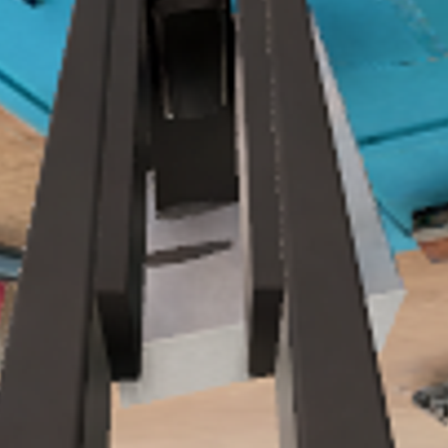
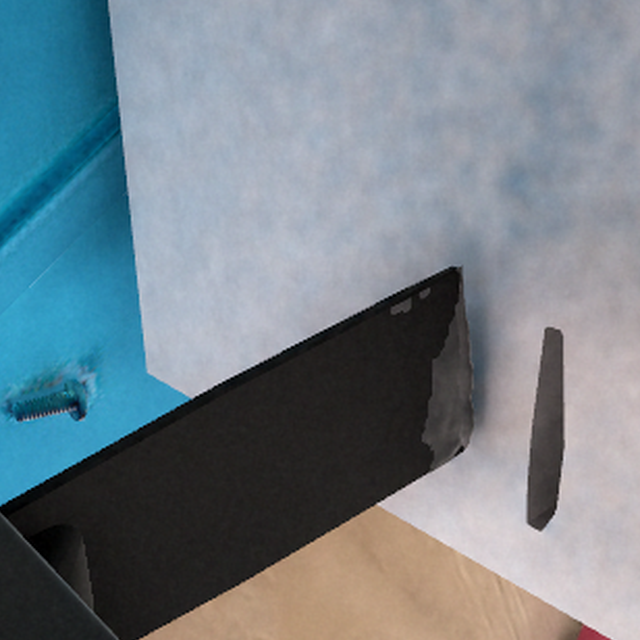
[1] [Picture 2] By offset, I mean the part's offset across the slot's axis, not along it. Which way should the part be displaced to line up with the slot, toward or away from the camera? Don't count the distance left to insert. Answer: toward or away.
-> toward
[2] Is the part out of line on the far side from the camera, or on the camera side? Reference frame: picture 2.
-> On the far side from the camera, 2 mm.
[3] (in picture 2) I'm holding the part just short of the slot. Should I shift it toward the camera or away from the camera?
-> I should shift it toward the camera.
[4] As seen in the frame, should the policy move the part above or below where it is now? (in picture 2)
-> Below
